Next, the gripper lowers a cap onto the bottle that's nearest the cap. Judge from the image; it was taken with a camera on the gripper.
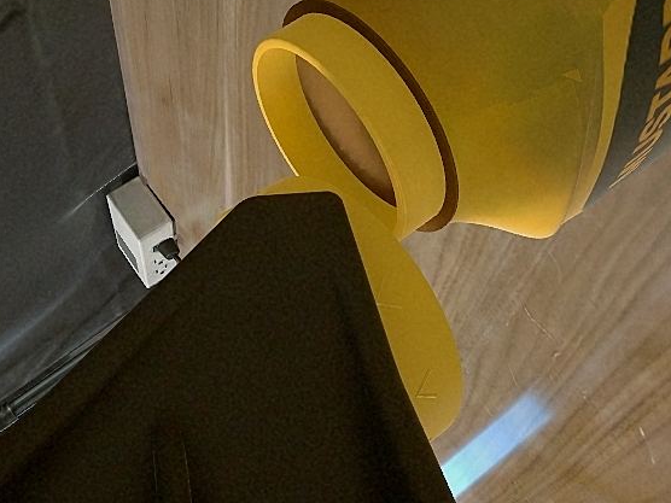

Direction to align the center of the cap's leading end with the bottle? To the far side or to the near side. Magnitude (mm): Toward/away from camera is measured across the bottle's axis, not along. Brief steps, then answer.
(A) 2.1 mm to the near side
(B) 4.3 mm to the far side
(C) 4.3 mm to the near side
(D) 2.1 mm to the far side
Leading end at (352, 306), bottle at (323, 145)
Gap along the axis ≈ 11.8 mm
Pushed straight on, it lands at (417, 259)
Its miss has a component of 11.2 px to the near side
Scale that way ≈ 2.59 px/mm
Offset = 11.2 / 2.59 = 4.3 mm
So: B

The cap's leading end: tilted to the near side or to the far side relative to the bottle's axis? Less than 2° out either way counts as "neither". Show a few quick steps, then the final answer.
Leading end at (352, 306)
10 mm back along its center line: (297, 344)
If it were straight, that would be at (295, 348)
The difference has a component of 3.1 px to the near side
At about 1.87 px/mm, that's 3.1 / 1.87 = 1.7 mm
Its tail end leans asin(1.7 / 10) = 10° that way, so its leading end points to the far side
So: far side

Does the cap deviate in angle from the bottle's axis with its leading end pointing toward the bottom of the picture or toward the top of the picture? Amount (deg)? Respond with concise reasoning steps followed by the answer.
Leading end at (352, 306)
10 mm back along its center line: (297, 344)
If it were straight, that would be at (295, 348)
The difference has a component of 3.2 px toward the top of the picture
At about 7.56 px/mm, that's 3.2 / 7.56 = 0.4 mm
Its tail end leans asin(0.4 / 10) = 2° that way, so its leading end points toward the bottom of the picture
So: down, 2°
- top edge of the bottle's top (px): (253, 46)
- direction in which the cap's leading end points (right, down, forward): [0.77, -0.43, 0.46]
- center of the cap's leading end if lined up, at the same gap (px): (259, 187)
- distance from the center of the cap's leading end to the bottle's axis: 21.7 mm
